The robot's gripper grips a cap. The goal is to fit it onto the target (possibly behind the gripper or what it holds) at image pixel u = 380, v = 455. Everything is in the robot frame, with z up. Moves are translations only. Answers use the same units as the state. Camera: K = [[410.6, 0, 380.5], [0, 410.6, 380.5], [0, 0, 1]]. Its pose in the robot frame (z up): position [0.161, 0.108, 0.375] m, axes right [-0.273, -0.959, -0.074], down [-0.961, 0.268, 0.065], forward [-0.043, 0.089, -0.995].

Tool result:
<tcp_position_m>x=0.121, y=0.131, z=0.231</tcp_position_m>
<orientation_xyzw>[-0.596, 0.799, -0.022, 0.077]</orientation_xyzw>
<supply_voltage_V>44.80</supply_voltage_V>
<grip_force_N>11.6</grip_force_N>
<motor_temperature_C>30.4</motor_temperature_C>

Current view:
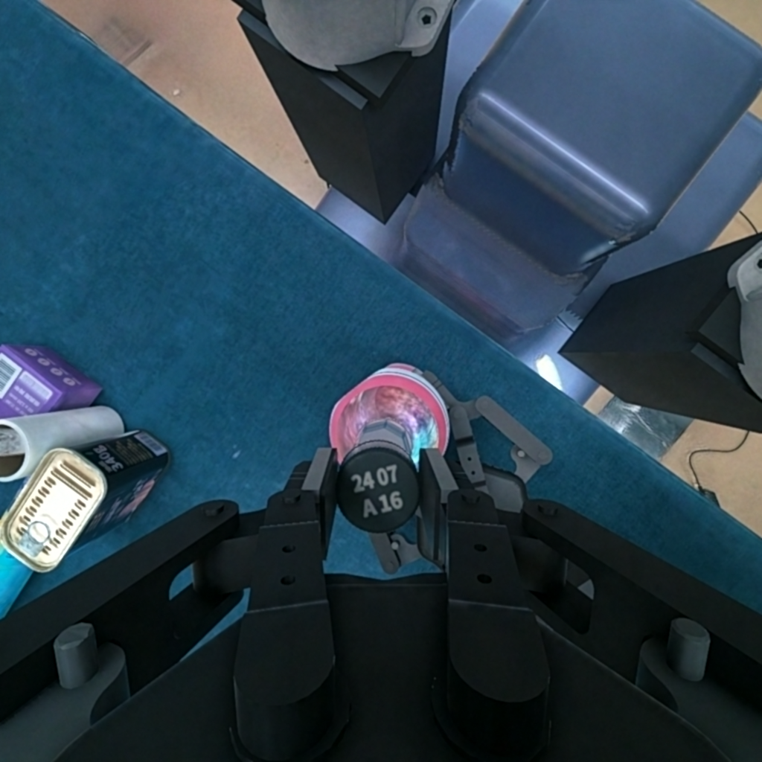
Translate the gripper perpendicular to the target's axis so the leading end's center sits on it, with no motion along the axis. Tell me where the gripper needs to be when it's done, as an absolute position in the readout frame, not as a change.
x=0.126, y=0.129, z=0.231
